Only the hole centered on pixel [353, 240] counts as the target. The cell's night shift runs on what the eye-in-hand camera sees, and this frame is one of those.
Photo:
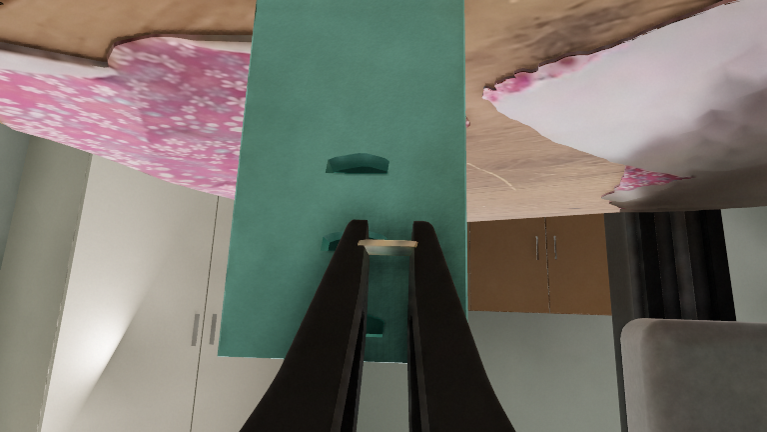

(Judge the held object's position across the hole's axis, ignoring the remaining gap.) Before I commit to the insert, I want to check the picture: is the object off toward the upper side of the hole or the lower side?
It's off toward the lower side in the picture.
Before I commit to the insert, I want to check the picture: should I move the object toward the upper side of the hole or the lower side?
Move it toward the upper side in the picture.
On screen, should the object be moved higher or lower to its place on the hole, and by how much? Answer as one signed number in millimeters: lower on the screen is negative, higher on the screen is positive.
+4 mm
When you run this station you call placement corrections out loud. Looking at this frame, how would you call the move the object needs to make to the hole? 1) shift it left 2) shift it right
1
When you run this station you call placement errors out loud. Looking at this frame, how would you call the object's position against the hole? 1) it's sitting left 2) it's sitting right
2
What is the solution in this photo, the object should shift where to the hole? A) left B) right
A
